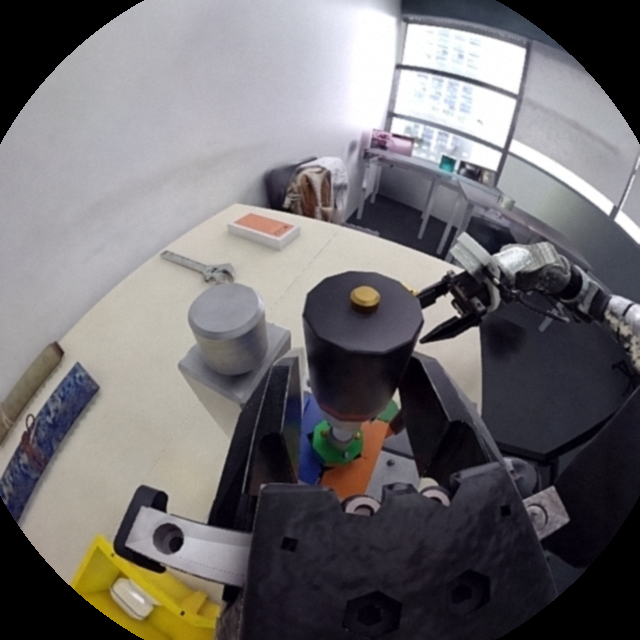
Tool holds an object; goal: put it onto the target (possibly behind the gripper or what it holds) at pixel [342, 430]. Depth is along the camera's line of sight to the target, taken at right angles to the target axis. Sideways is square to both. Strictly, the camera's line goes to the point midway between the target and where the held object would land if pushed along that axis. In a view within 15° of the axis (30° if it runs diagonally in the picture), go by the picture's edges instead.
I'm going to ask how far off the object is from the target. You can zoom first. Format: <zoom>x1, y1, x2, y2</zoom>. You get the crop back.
<zoom>290, 350, 410, 470</zoom>
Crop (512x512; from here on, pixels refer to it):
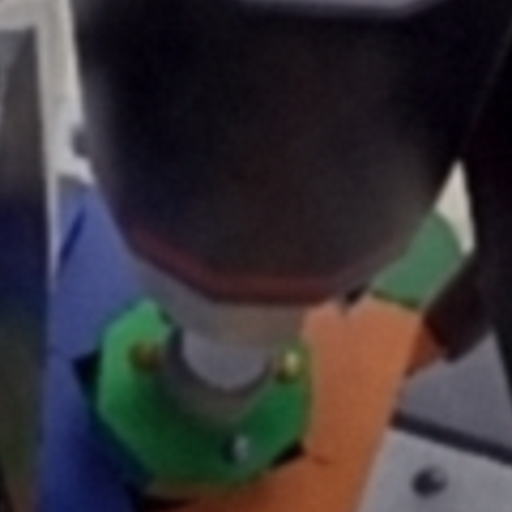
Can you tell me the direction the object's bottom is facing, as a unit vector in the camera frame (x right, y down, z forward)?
[0.03, 0.70, 0.72]
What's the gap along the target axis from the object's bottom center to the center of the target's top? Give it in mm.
23.4 mm
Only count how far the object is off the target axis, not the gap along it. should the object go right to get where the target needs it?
yes
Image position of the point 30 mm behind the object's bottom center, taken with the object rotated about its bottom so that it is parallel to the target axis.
x=321, y=81
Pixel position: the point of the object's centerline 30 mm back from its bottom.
x=280, y=76
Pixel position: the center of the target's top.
x=225, y=345
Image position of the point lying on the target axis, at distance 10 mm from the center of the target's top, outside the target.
x=240, y=320
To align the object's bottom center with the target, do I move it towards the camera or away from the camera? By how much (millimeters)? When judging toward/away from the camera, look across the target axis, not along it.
Towards, 6.1 mm
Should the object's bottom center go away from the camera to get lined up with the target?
No
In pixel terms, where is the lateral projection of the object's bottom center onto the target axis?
x=262, y=280
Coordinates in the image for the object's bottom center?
x=257, y=222
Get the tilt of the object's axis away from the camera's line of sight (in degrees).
26 degrees
